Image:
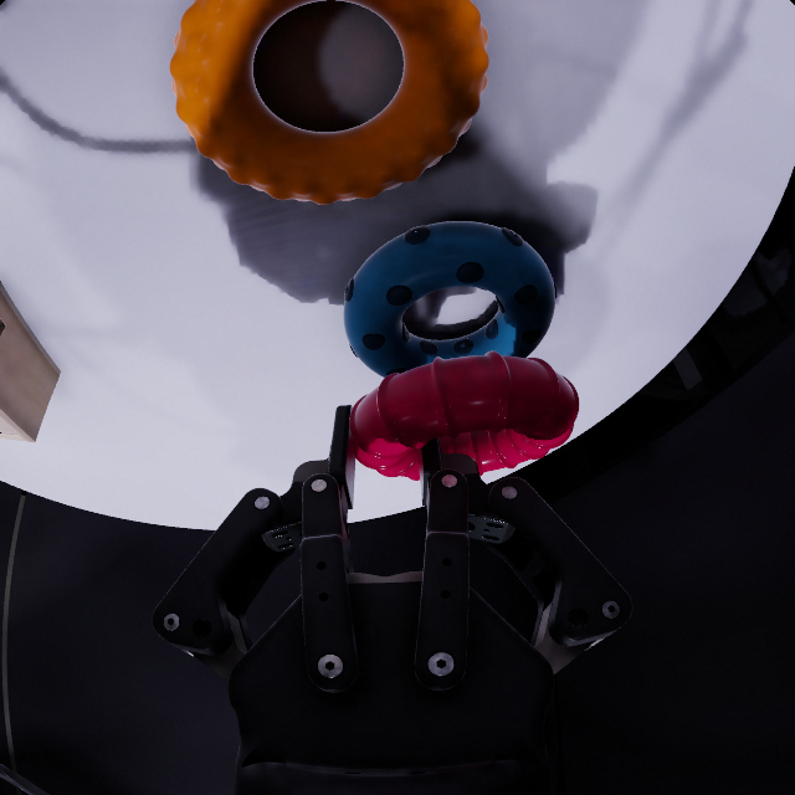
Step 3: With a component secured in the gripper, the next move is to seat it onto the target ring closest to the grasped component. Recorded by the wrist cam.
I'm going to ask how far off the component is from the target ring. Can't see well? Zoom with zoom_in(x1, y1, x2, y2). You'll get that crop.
zoom_in(310, 240, 620, 550)
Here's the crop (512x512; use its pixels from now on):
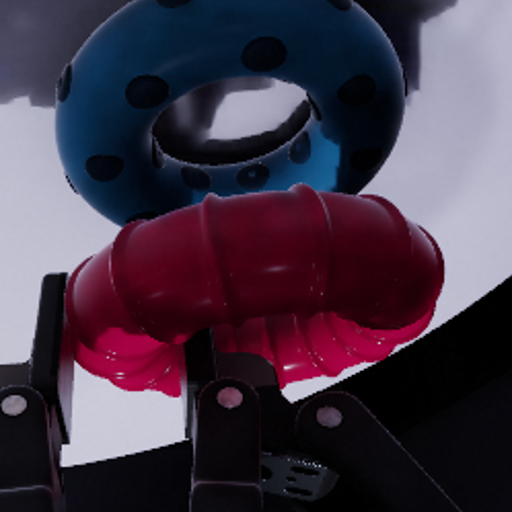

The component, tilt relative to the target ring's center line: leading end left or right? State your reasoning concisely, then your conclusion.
Leading end at (247, 260)
20 mm back along its center line: (258, 334)
If it were straight, that would be at (260, 330)
The difference has a component of 3.0 px left
At about 4.12 px/mm, that's 3.0 / 4.12 = 0.7 mm
Its tail end leans asin(0.7 / 20) = 2° that way, so its leading end points right
=> right

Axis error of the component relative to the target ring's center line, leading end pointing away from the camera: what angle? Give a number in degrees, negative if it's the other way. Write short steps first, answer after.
If it were straight, the component would be seen about 59° from end-on
It's seen about 67° from end-on
Its tail end leans 67 - 59 = 8° farther from the camera, so its leading end points closer to the camera
=> -8

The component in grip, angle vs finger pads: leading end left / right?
left

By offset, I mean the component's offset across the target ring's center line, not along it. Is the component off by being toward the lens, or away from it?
Away from the lens, 14.0 mm.

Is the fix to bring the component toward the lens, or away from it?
Toward the lens, 14.0 mm.

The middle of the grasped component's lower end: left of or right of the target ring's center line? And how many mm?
4.1 mm left
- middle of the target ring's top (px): (243, 165)
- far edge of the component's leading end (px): (259, 309)
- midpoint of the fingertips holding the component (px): (123, 294)
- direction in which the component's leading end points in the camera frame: [-0.08, -0.91, 0.41]
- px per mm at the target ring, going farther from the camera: 2.5
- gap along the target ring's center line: 19.6 mm
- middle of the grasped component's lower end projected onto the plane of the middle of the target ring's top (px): (235, 200)
